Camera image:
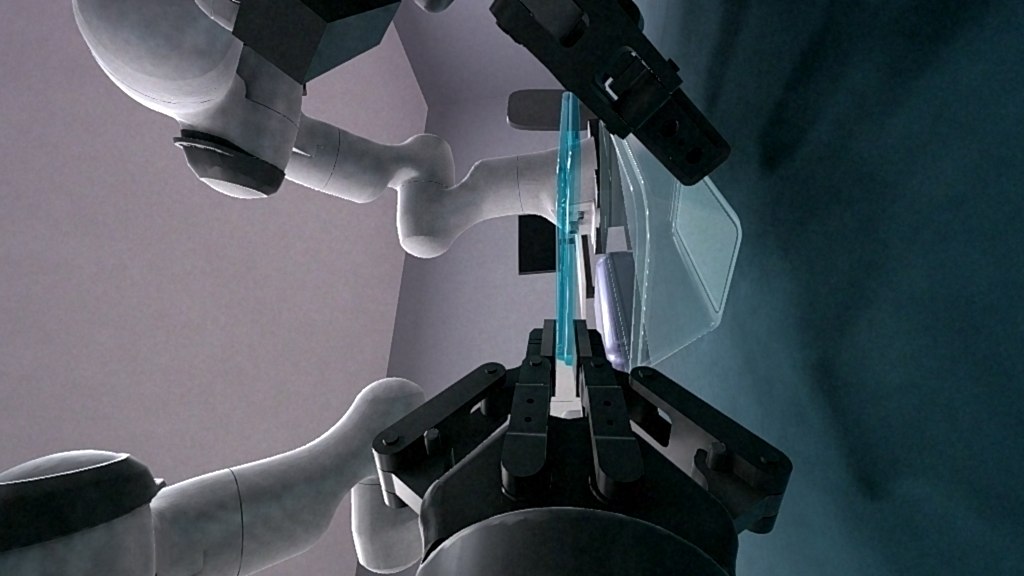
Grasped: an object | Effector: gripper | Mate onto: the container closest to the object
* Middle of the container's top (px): (613, 234)
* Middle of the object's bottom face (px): (575, 221)
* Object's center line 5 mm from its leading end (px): (566, 221)
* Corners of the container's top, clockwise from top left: (599, 100), (640, 207), (629, 391), (601, 246)
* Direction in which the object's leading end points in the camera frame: [0.99, 0.02, -0.14]
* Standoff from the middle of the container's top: 21.3 mm
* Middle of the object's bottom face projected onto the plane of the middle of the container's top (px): (613, 218)
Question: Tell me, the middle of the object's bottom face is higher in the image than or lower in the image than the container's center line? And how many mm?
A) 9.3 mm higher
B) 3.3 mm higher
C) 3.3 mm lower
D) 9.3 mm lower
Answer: A
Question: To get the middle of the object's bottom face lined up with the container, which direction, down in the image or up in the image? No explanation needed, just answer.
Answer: Down
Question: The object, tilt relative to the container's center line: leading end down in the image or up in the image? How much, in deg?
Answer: Down, 5.6 degrees
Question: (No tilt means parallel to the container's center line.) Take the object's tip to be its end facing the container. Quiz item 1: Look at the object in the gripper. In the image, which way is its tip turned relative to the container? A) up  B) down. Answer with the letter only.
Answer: B
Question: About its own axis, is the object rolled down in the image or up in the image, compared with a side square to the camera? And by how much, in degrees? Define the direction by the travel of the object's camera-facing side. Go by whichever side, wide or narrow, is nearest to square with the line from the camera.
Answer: Down, 29.4 degrees
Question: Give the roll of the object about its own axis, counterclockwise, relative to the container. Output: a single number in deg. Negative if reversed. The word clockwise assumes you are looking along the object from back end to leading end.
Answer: +1.1
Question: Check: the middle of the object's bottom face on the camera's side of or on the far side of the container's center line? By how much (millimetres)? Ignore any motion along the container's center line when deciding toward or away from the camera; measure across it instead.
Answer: Hard to tell from this view: somewhere between 20.0 mm to the camera's side and 1.0 mm to the far side. A closer look or another angle would help.
